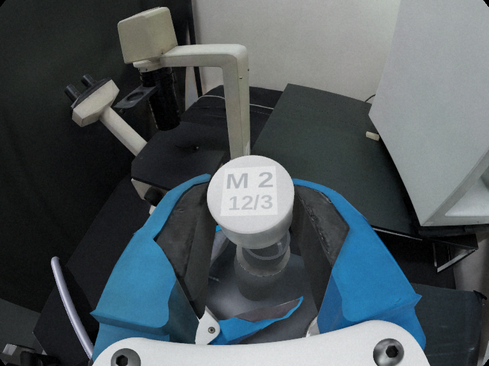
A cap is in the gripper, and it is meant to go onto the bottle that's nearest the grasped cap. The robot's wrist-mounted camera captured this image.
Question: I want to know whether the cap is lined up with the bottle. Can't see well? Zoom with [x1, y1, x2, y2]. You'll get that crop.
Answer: [190, 150, 330, 290]
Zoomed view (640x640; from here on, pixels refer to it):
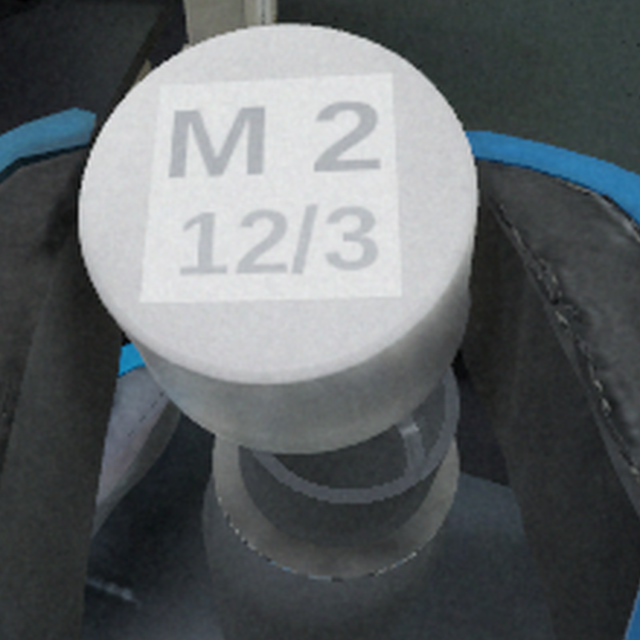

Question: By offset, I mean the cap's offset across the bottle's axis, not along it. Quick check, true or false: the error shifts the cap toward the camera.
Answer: True

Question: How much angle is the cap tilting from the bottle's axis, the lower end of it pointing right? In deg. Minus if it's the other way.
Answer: 6

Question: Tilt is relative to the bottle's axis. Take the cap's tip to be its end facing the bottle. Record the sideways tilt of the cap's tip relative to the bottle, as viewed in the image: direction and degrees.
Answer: Right, 6°

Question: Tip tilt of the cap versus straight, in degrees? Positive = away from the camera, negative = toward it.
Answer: +11°

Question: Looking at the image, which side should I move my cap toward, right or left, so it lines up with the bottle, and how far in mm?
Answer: Right, 8.6 mm

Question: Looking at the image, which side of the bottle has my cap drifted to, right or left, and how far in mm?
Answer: Left, 8.6 mm

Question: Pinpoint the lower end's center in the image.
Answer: (299, 286)

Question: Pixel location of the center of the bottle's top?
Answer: (348, 397)

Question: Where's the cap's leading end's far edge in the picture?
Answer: (316, 139)

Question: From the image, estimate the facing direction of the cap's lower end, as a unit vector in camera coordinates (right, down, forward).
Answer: [0.15, 0.50, 0.86]

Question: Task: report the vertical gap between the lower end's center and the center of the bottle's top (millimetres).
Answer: 36.5

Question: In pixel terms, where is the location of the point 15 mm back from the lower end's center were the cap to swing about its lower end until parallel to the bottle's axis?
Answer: (304, 214)

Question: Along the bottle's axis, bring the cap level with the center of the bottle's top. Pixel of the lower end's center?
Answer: (291, 410)
